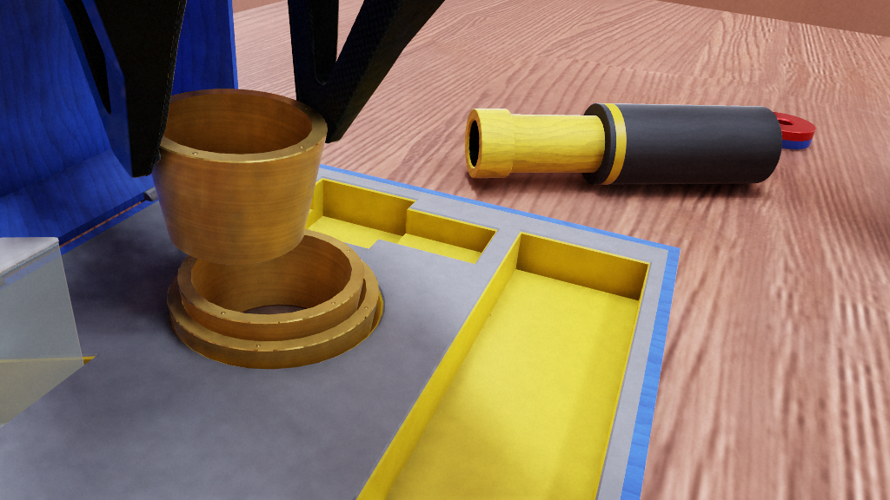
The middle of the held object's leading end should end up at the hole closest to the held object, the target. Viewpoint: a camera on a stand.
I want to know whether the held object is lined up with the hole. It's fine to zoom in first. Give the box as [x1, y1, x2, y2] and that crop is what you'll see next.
[0, 0, 400, 400]
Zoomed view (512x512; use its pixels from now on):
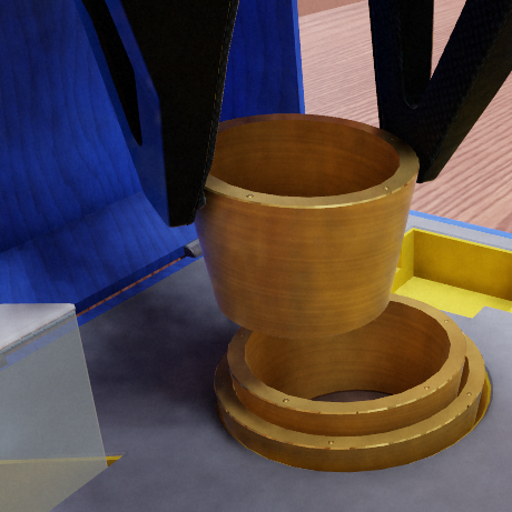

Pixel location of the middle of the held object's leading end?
[305, 293]

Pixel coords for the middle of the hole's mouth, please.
[349, 344]

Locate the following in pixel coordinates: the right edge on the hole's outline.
[449, 339]

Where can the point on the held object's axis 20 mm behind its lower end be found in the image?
[303, 204]

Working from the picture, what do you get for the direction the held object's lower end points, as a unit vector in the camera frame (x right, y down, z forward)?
[-0.13, 0.84, 0.53]

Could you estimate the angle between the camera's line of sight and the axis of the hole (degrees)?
58.4

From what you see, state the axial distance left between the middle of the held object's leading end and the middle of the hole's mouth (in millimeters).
15.1

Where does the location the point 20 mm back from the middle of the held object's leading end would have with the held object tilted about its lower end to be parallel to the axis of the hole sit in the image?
[299, 202]

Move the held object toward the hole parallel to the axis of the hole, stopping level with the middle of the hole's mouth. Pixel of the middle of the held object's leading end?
[309, 356]

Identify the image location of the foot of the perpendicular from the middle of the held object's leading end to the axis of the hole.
[347, 283]

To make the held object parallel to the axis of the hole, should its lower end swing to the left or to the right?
Right

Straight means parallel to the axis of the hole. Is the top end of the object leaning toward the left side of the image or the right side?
Right side

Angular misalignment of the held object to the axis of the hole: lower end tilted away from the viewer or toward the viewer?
Away

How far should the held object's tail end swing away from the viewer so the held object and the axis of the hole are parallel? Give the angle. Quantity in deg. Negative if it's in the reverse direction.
3.0

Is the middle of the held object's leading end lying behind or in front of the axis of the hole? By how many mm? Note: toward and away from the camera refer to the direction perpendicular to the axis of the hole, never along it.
3.7 mm in front

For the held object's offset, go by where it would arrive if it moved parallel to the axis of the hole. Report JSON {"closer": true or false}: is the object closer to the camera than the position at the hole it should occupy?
{"closer": true}
